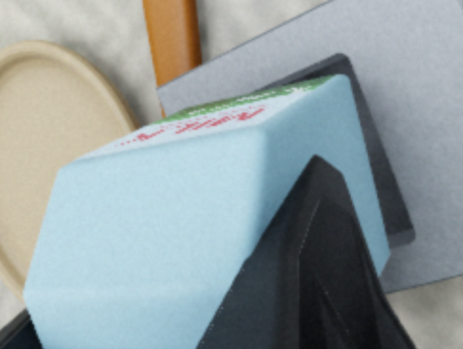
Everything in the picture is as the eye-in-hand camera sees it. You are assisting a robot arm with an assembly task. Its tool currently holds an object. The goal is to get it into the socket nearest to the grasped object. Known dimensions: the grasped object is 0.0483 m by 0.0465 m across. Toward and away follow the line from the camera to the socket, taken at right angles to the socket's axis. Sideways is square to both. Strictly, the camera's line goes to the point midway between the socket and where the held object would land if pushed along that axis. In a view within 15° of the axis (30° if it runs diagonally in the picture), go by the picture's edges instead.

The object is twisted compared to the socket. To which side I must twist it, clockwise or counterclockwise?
Counterclockwise

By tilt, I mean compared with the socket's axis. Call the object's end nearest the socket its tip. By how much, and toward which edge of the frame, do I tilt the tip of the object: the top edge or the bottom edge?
8° toward the bottom edge

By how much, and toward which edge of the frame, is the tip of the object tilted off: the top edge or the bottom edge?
8° toward the top edge

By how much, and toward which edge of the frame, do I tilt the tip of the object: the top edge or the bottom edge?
8° toward the bottom edge

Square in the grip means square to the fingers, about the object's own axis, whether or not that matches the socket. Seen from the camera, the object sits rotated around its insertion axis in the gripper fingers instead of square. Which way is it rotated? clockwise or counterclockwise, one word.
clockwise

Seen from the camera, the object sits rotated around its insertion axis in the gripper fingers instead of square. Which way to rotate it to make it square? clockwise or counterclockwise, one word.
counterclockwise

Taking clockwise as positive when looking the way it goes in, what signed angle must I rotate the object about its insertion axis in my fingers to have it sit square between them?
-10°

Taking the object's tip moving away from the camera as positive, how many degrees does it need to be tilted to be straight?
-6°
